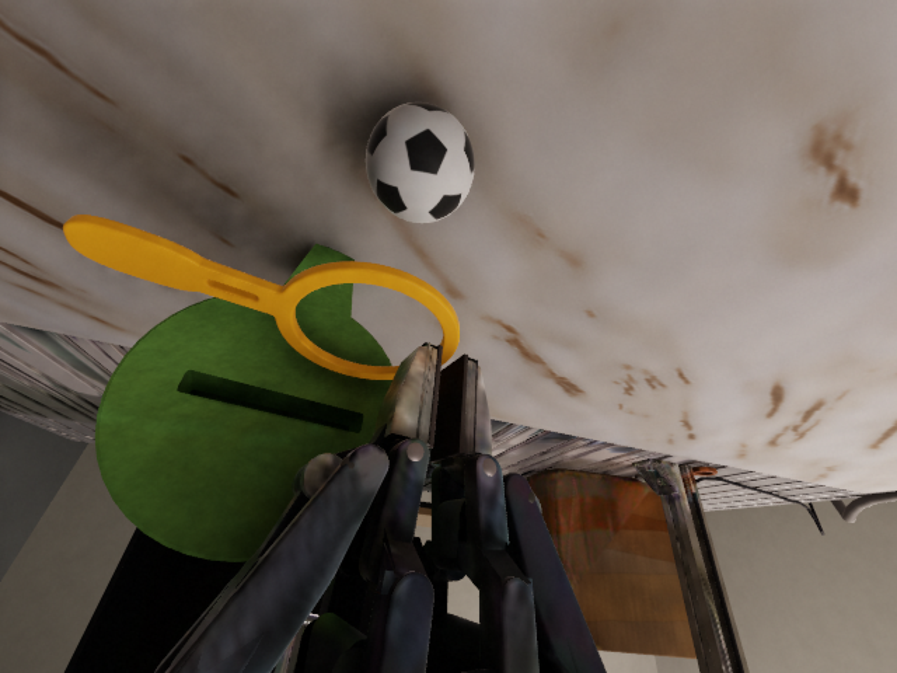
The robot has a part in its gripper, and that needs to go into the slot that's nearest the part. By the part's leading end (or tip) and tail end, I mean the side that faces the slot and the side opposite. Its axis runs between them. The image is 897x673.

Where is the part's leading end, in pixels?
(344, 370)

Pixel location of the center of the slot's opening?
(280, 403)

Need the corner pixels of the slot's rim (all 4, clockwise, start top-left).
(187, 368), (364, 414), (360, 433), (175, 391)

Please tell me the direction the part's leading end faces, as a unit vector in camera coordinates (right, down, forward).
[-0.50, 0.50, 0.71]

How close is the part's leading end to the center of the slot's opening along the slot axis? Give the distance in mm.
3 mm

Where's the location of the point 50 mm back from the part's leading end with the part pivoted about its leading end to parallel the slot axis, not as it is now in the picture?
(388, 311)

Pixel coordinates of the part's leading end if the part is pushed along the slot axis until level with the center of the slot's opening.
(342, 373)

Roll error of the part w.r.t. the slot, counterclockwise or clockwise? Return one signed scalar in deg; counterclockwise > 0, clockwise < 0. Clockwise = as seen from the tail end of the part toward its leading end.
1

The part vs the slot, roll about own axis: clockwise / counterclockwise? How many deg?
counterclockwise, 1 degree

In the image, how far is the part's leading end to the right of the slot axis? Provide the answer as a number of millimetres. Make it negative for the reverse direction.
14

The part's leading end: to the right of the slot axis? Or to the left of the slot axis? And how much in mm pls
right, 14 mm

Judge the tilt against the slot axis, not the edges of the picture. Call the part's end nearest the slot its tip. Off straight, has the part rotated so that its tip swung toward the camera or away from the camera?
Toward the camera

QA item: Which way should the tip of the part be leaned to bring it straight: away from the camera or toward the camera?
The tip should be leaned 5° away from the camera.

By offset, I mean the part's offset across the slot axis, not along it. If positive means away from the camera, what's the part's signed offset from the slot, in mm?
+22 mm

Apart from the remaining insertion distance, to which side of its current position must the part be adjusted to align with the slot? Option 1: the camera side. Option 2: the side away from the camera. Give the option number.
1
